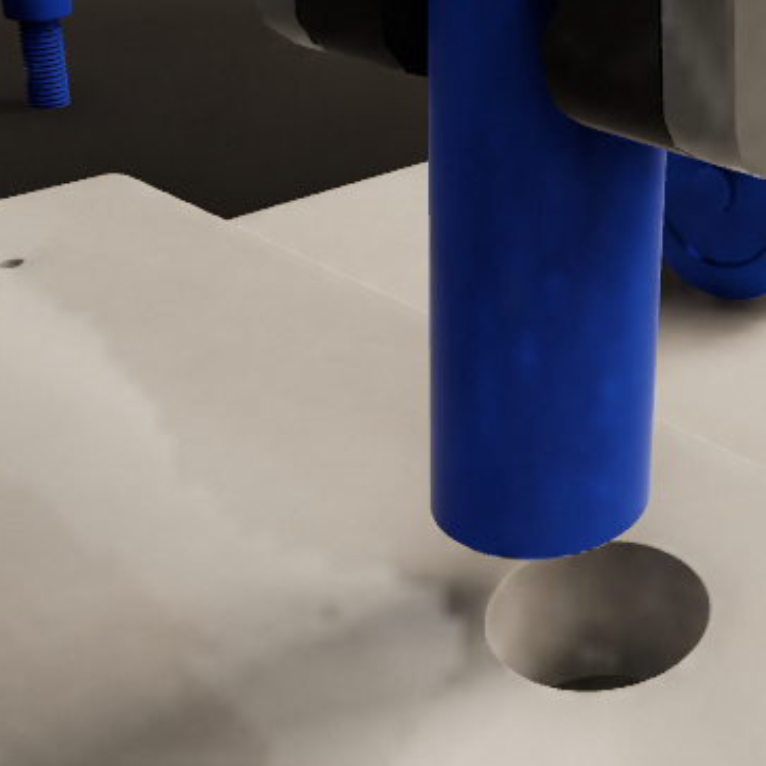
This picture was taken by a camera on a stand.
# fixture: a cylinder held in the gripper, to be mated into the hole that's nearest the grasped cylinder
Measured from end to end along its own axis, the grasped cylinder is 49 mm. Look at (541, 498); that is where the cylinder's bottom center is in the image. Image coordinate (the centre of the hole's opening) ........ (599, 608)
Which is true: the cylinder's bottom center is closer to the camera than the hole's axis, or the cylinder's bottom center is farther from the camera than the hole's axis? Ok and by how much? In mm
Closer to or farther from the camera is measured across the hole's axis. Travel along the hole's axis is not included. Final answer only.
1.2 mm farther
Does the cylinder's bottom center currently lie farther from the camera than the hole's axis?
Yes
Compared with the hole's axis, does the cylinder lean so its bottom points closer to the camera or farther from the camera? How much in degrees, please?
1° closer
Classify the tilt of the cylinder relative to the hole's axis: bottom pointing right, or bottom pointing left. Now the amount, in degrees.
1° left
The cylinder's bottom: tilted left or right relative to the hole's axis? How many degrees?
1° left
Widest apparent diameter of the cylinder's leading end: 219 px
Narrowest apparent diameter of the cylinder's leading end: 123 px
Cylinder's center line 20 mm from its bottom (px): (547, 250)
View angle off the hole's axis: 51°
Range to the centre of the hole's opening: 10.5 cm
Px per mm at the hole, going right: 13.2
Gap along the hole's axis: 9.3 mm
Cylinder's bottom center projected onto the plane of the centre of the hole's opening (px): (542, 602)
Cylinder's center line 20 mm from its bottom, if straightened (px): (540, 252)
